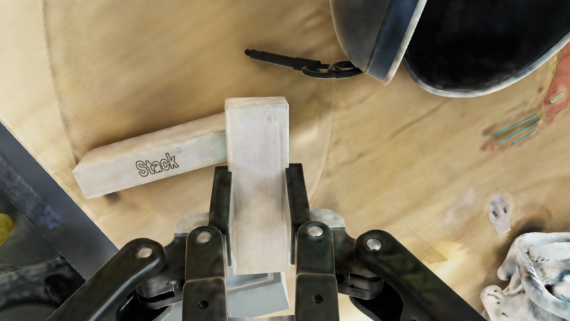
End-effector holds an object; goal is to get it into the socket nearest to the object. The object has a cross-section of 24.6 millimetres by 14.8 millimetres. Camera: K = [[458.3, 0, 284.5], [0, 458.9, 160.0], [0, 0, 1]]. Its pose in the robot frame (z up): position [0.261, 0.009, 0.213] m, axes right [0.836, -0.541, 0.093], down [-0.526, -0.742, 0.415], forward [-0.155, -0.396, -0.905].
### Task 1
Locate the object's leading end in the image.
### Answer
(260, 264)
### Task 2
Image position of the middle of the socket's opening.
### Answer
(241, 274)
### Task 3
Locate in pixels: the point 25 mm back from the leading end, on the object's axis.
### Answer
(259, 214)
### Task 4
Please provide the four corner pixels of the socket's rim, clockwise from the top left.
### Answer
(216, 270), (266, 258), (268, 278), (215, 291)
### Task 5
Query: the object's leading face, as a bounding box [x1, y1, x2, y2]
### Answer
[233, 254, 289, 275]
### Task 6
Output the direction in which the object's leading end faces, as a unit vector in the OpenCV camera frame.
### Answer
[0.01, 0.94, 0.34]
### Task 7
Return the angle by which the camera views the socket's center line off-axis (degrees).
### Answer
53
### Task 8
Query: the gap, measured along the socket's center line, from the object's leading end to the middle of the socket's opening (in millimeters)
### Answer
13.2
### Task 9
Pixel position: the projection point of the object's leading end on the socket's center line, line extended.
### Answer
(234, 253)
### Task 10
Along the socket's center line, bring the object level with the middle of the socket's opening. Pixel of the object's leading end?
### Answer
(267, 286)
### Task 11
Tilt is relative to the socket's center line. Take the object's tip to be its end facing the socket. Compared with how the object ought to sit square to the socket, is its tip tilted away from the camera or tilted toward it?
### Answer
Toward it
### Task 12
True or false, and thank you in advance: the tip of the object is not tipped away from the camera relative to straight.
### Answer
True
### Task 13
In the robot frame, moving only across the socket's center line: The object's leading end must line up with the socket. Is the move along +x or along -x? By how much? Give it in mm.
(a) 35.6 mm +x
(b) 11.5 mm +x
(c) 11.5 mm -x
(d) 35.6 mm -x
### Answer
c
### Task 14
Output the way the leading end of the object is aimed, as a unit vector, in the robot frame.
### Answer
[-0.54, -0.84, 0.09]
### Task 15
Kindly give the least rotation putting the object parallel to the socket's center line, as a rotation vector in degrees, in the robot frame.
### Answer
[5, -2, 13]
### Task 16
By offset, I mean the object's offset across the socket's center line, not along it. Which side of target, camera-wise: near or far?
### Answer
Near.
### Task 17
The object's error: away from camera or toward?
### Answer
Toward the camera.
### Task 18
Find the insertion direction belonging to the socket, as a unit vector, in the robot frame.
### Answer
[-0.35, -0.94, 0.00]
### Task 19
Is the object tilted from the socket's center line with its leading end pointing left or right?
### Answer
left
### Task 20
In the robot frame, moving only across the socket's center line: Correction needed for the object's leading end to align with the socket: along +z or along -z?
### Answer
-z
